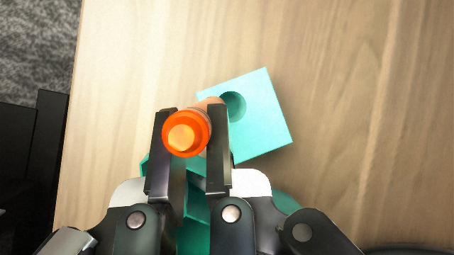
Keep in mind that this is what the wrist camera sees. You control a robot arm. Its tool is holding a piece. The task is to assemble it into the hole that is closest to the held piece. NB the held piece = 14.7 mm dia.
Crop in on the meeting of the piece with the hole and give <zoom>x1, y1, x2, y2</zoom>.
<zoom>160, 50, 270, 160</zoom>
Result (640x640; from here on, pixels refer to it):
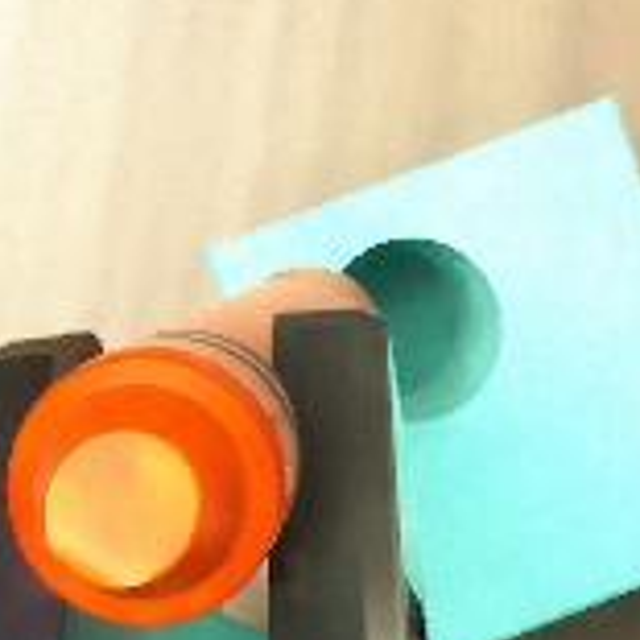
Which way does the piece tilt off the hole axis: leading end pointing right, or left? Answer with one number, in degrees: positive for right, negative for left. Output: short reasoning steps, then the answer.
Leading end at (311, 336)
50 mm back along its center line: (260, 383)
If it were straight, that would be at (348, 358)
The difference has a component of 88.5 px left
At about 12.74 px/mm, that's 88.5 / 12.74 = 6.9 mm
Its back end leans asin(6.9 / 50) = 8° that way, so its leading end points right
Answer: 8
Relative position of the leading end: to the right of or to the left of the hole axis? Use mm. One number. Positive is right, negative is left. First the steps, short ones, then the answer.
Leading end at (311, 336), hole at (411, 330)
Gap along the axis ≈ 4.4 mm
Pushed straight in, it lands at (308, 335)
Its miss has a component of 102.4 px left
Scale that way ≈ 9.65 px/mm
Offset = 102.4 / 9.65 = 10.6 mm
Answer: -10.6
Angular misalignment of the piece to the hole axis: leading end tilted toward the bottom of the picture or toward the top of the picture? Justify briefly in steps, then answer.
Leading end at (311, 336)
50 mm back along its center line: (260, 383)
If it were straight, that would be at (348, 358)
The difference has a component of 24.7 px toward the bottom of the picture
At about 12.75 px/mm, that's 24.7 / 12.75 = 1.9 mm
Its back end leans asin(1.9 / 50) = 2° that way, so its leading end points toward the top of the picture
Answer: Up
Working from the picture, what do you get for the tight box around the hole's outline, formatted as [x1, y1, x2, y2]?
[319, 238, 501, 422]
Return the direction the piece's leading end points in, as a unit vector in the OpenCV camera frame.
[0.05, -0.12, 0.99]
